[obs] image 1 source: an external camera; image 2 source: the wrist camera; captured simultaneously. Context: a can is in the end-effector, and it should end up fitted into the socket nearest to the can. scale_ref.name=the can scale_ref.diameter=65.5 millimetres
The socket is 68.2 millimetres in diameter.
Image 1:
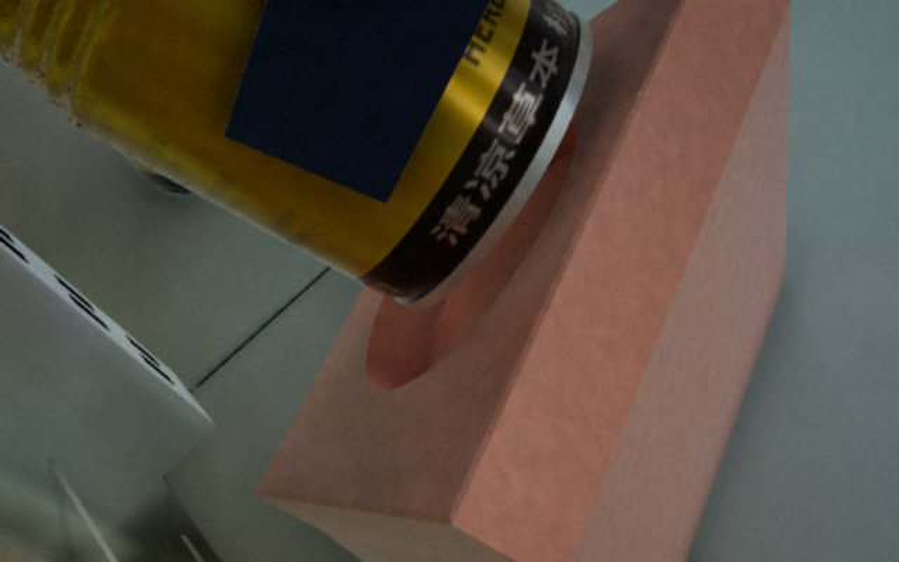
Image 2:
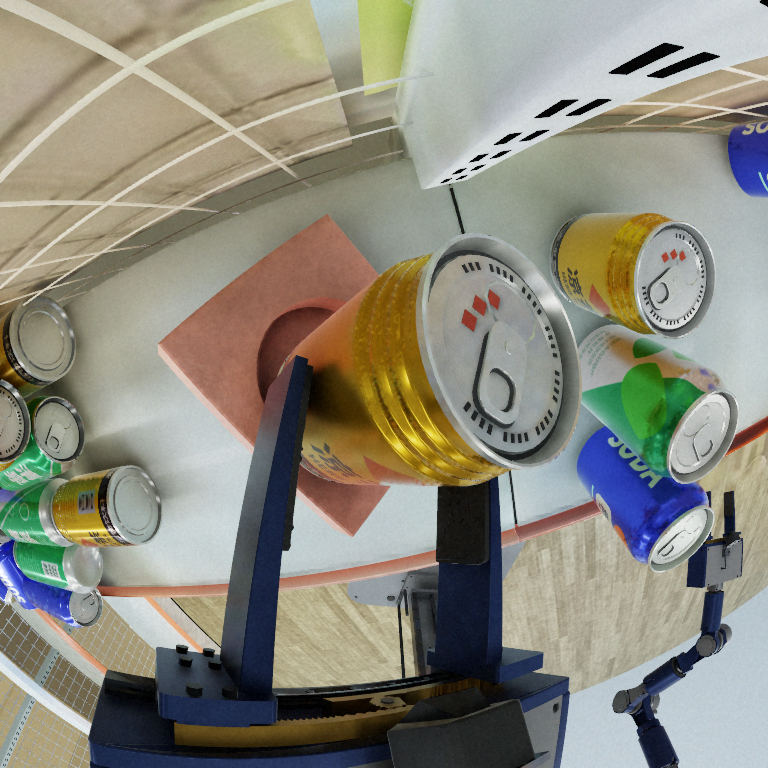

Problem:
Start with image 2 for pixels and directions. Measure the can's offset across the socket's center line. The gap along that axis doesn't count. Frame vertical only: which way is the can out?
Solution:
Toward the bottom
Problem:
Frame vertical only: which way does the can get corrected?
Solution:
Toward the top
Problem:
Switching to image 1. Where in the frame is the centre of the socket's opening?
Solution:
(464, 240)
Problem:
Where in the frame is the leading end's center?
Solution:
(490, 164)
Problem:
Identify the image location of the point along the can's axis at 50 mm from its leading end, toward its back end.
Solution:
(264, 26)
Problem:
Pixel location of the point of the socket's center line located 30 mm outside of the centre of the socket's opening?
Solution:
(340, 156)
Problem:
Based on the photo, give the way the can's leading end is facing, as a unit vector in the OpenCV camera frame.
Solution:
[0.84, 0.47, 0.28]
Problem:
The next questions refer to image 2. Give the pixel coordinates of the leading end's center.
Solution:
(346, 405)
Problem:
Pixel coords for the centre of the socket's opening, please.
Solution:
(333, 372)
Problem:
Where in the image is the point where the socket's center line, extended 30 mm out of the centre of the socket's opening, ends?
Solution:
(367, 359)
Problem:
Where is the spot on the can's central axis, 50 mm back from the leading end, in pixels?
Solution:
(418, 380)
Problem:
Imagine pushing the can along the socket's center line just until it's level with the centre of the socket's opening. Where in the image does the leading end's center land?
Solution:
(341, 406)
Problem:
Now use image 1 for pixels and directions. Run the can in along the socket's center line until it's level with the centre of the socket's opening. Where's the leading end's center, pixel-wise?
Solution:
(509, 178)
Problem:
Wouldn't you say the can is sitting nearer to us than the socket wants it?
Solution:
Yes
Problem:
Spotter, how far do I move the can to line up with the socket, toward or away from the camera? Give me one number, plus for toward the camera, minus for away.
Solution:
-1.2 mm
